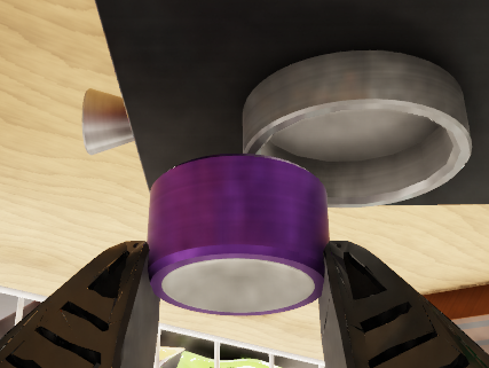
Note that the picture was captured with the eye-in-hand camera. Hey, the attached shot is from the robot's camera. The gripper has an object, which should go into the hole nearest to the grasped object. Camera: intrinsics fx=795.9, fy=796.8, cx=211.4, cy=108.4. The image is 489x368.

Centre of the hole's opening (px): (355, 161)
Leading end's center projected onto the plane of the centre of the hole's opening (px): (238, 168)
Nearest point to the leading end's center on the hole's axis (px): (357, 187)
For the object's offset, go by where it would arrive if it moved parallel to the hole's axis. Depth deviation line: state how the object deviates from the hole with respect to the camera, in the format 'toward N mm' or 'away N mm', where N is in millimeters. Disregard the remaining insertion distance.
away 1 mm
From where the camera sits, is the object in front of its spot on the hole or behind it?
behind
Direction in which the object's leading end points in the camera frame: [0.02, -0.84, 0.54]
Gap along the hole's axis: 3 mm
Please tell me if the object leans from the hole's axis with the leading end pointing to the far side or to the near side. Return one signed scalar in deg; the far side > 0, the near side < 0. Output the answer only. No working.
1.0
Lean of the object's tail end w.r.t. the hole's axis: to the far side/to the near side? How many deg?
1.0° to the near side
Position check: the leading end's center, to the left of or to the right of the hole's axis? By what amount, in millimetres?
12 mm left
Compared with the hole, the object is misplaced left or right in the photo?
Left
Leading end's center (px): (238, 193)
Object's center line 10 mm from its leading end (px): (237, 287)
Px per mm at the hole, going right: 9.9
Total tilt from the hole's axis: 1.0°
